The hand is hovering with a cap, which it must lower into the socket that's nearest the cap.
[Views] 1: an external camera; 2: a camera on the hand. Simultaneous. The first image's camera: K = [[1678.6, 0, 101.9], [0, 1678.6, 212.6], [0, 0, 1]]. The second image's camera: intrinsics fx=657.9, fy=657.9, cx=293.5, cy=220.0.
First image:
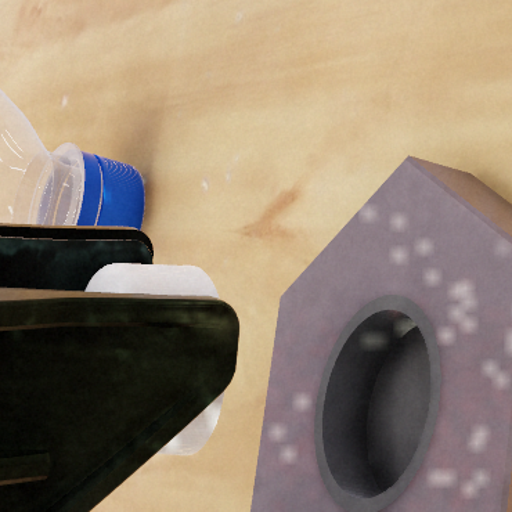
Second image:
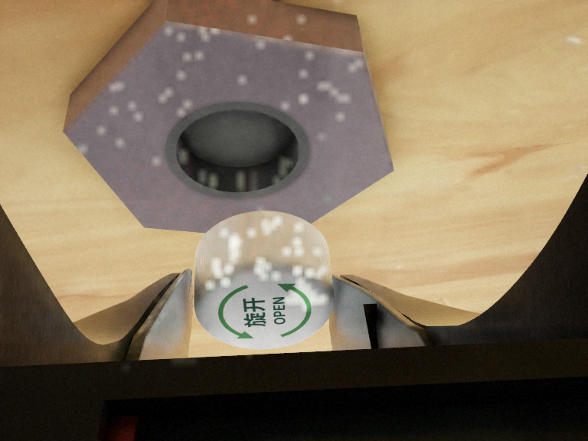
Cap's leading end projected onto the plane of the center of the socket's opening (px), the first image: (357, 397)
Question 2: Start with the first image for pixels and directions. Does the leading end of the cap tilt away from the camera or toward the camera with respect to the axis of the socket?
Toward
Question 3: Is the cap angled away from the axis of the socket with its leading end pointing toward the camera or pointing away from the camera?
Toward
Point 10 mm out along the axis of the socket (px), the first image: (322, 391)
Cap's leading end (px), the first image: (188, 360)
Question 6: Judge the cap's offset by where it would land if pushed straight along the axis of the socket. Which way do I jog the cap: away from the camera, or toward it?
toward
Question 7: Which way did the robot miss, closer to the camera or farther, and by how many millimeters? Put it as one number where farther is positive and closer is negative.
+5 mm
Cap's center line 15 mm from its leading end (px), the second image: (265, 311)
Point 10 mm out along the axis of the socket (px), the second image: (238, 184)
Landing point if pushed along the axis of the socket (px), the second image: (258, 152)
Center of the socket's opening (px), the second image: (238, 154)
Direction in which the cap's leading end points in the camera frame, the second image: [-0.07, -0.70, 0.71]
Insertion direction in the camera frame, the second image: [-0.06, -0.81, 0.58]
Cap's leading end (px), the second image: (262, 259)
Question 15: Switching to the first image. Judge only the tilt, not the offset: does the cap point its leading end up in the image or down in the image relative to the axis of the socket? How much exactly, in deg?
Up, 10°
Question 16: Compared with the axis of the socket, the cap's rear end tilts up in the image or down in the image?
Down
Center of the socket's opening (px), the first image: (374, 403)
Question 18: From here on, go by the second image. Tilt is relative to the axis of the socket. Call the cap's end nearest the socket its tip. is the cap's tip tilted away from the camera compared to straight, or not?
yes
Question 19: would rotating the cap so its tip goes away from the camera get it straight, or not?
no
